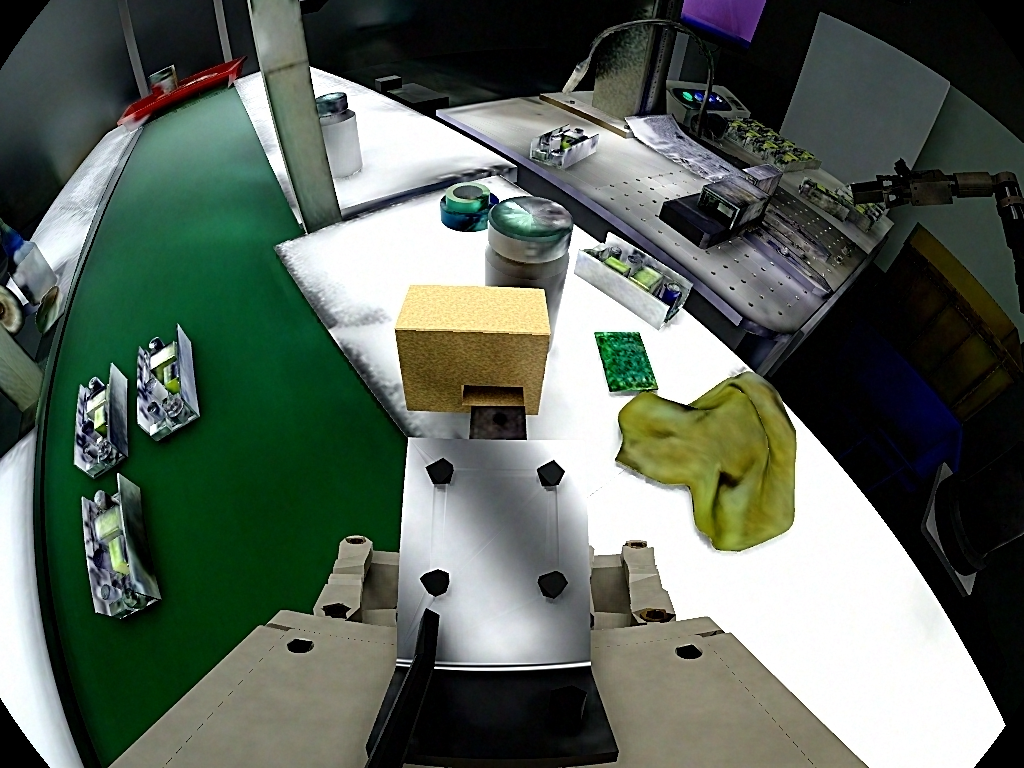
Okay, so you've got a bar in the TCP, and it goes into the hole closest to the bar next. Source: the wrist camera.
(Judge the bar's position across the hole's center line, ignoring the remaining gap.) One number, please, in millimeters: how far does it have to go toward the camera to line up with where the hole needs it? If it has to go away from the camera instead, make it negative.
+8 mm

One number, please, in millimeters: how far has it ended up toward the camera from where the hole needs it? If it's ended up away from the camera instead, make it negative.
-8 mm

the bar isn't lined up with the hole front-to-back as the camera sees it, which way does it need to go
forward, toward the camera

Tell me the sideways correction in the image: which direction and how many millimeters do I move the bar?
Left, 3 mm

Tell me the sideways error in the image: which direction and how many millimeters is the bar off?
Right, 3 mm
